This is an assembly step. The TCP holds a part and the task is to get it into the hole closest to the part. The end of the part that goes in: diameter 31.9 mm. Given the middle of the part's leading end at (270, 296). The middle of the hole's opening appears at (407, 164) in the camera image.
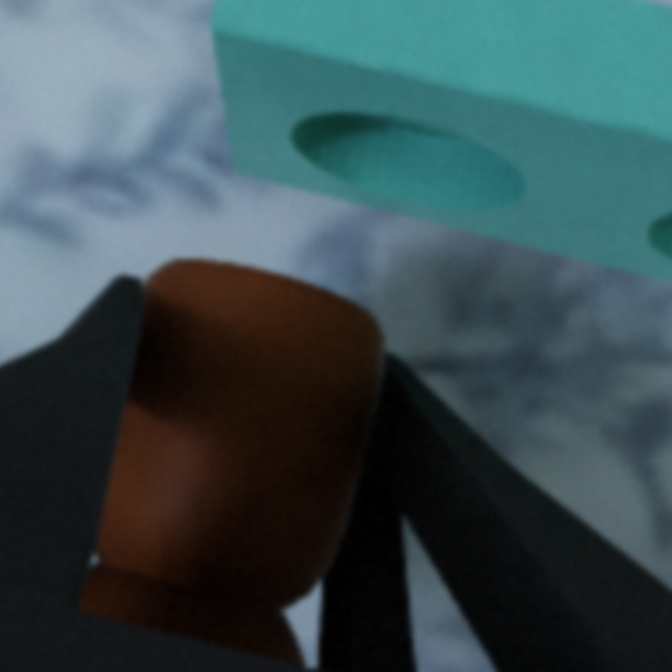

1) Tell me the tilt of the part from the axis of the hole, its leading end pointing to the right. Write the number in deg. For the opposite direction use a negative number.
0

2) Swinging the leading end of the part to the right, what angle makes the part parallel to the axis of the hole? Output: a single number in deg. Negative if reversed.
0

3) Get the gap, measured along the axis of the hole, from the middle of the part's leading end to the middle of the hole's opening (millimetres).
21

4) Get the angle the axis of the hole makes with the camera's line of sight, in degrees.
72

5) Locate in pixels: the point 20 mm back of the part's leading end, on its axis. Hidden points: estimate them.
(222, 469)

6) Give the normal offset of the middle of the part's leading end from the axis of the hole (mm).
13
